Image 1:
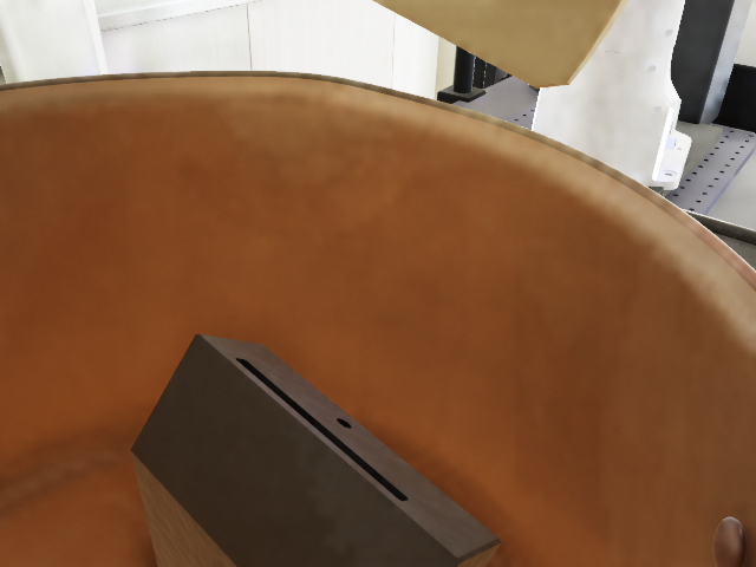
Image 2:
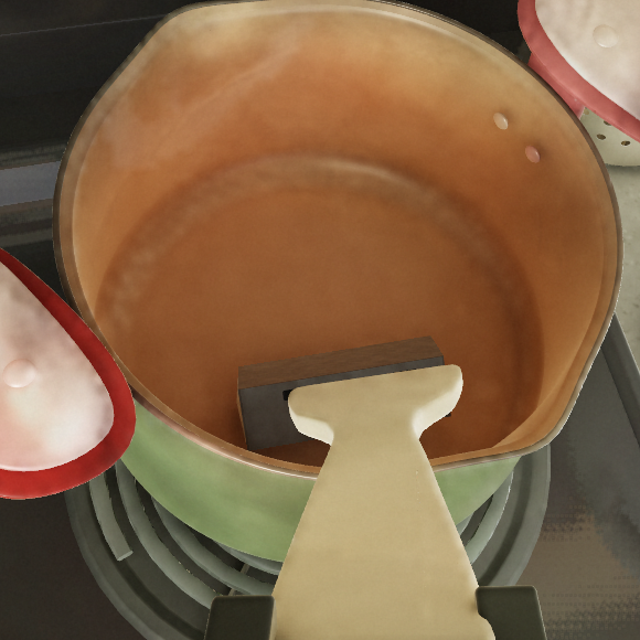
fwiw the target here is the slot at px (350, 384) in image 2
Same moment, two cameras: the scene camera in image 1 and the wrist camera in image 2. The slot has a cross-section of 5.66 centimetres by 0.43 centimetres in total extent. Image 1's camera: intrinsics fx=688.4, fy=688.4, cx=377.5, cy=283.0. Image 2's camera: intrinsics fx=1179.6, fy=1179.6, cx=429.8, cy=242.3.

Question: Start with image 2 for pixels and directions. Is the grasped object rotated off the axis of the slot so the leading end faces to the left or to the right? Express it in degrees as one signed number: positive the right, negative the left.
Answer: 3

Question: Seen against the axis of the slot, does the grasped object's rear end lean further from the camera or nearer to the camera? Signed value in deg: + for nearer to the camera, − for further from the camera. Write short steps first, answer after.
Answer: If it were straight, the grasped object would be seen about 17° from end-on
It's seen about 7° from end-on
Its rear end leans 17 - 7 = 10° nearer to the camera, so its leading end points further from the camera
Answer: 10

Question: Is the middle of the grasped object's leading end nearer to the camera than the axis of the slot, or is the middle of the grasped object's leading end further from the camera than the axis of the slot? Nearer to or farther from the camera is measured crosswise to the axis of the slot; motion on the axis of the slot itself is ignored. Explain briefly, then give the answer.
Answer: Image 2: leading end at (376, 378), slot at (350, 384)
Image 1: leading end at (443, 39), slot at (315, 423)
Let g be the gap along the axis, d the offset away from image 2's camera, and s the offset to the right in image 2
s ≈ 9.7 mm
In image 2 it looks 0.5 mm out along the axis: 0.29 g + 0.96 d - 0.03 s = 0.5
In image 1 it looks 74.5 mm out along the axis: 0.95 g + 0.3 d + 0.09 s = 74.5
Solving: g = 85.4 mm, d = -25.0 mm
Answer: Nearer
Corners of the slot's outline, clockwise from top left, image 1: (233, 357), (244, 359), (409, 499), (401, 501)
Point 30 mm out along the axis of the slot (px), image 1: (380, 314)
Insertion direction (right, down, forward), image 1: [-0.51, 0.86, 0.10]
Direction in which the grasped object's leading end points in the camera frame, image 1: [-0.48, 0.83, 0.29]
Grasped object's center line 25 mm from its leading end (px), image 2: (375, 387)
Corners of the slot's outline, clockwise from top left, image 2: (282, 390), (417, 368), (418, 378), (283, 400)
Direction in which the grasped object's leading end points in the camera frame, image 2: [-0.04, -0.01, 1.00]
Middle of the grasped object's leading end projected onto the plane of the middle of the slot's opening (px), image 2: (354, 322)
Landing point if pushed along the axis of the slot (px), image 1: (230, 409)

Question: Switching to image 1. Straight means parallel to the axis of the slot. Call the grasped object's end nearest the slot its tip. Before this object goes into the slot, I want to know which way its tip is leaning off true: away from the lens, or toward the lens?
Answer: Away from the lens
